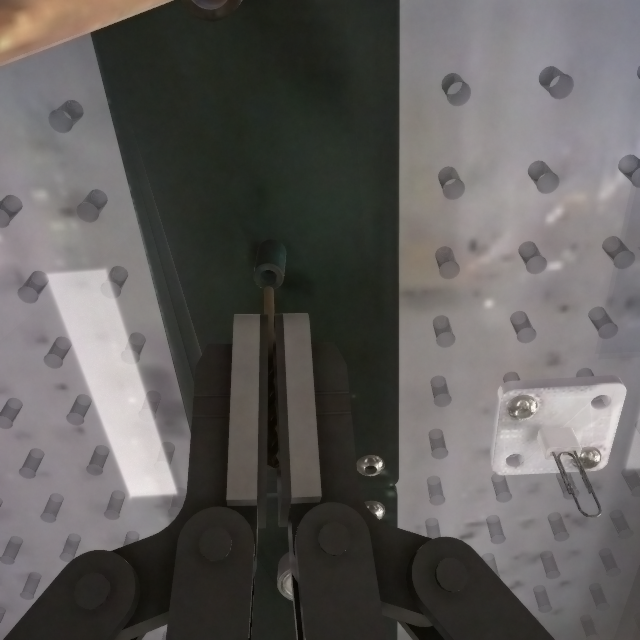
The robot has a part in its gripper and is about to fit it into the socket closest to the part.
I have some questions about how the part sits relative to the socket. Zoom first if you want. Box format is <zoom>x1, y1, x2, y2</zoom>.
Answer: <zoom>220, 260, 320, 360</zoom>
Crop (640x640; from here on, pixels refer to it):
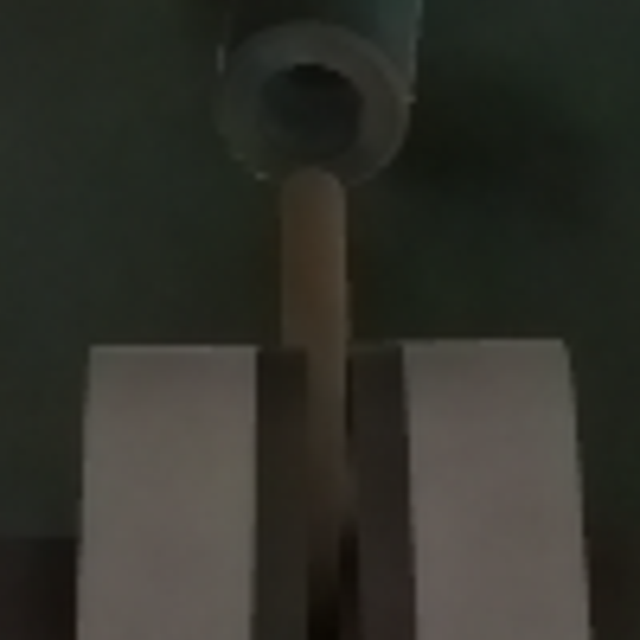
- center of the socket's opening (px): (310, 113)
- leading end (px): (311, 191)
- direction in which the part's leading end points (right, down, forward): [-0.08, -0.57, 0.82]

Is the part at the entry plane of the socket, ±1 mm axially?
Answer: no
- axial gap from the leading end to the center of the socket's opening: 3.5 mm
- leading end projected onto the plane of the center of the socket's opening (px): (317, 146)

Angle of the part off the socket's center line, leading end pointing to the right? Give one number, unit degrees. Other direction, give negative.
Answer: -4.7

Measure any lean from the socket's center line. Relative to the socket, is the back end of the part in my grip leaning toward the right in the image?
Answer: Yes

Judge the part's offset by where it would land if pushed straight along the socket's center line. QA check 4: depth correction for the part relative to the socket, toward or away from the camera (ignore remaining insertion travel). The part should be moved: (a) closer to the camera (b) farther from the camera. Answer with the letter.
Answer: a

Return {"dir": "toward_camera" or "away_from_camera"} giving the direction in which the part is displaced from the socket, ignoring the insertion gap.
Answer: {"dir": "away_from_camera"}
